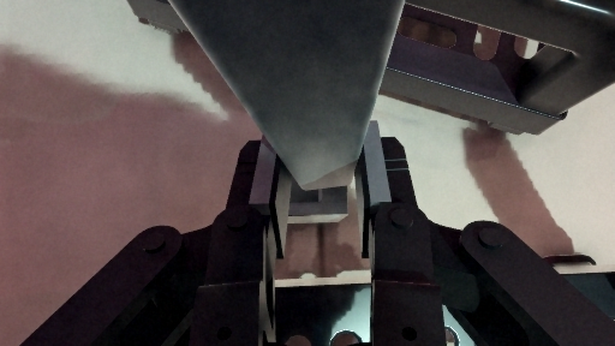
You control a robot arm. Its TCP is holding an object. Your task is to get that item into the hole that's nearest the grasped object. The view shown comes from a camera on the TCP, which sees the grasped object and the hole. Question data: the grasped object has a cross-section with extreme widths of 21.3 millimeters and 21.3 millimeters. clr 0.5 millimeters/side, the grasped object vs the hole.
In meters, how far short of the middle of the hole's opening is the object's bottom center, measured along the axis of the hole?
Can't tell exactly when looking along the axis: roughly 0.0000 to 0.0130 m. A side view would settle it.

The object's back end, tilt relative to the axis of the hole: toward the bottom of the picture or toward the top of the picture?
Down

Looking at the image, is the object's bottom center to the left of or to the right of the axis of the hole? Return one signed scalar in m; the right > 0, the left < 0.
0.0116

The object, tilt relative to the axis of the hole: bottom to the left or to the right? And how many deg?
Right, 5°

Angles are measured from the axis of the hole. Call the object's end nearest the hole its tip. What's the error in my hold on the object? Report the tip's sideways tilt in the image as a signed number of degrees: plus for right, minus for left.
5°

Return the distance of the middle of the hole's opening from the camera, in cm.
18.8 cm

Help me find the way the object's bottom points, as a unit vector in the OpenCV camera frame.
[0.06, 0.14, 0.99]

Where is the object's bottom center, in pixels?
[323, 162]

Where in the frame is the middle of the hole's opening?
[295, 176]

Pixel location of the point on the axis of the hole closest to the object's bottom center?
[295, 173]

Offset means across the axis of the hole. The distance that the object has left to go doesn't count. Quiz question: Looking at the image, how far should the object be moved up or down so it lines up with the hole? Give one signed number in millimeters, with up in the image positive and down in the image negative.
-4.5 mm

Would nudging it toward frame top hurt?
Yes

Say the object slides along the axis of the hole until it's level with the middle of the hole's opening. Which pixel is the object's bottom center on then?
[322, 166]

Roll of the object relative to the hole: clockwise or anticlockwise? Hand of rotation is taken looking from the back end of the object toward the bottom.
Anticlockwise

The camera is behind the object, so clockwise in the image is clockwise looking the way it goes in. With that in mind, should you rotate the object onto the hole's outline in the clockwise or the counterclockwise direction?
Rotate it in the clockwise direction.
